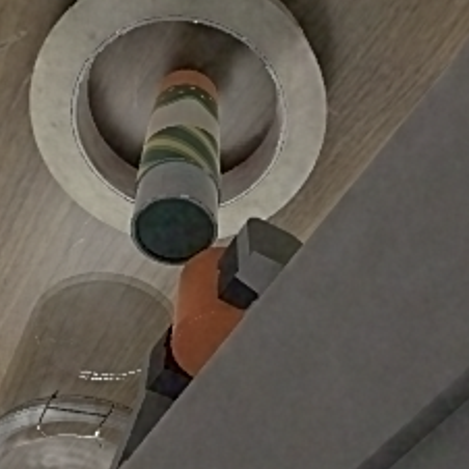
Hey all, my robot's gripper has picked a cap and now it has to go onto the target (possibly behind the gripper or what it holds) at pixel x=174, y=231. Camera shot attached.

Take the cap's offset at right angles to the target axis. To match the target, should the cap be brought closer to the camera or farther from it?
Closer

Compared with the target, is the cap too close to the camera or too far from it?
Too far

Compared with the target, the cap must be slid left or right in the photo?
Left

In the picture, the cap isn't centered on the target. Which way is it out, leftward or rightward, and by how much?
Rightward, 14.9 mm
